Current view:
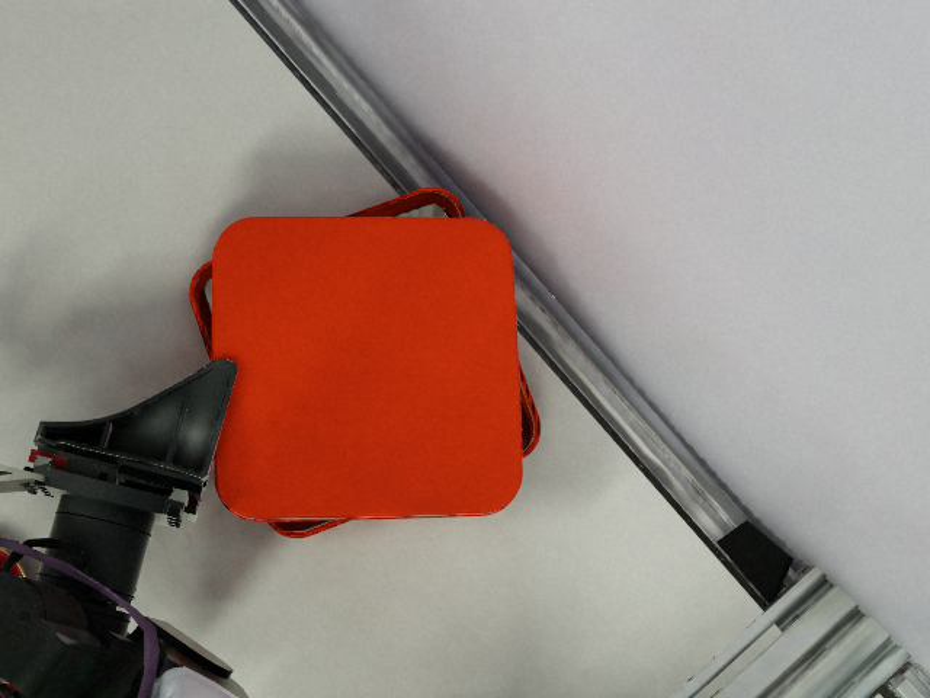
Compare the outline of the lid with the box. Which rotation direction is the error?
Clockwise

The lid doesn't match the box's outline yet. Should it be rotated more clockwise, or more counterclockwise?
It should be rotated more counterclockwise.

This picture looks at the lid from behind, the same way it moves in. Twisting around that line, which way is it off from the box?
Clockwise.

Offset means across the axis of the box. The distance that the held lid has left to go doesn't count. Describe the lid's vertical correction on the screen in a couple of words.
Move it up

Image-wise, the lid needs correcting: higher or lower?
Higher

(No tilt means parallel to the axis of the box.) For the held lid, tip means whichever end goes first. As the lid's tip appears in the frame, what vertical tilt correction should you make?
Tip tilted up

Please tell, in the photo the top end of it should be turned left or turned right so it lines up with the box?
left
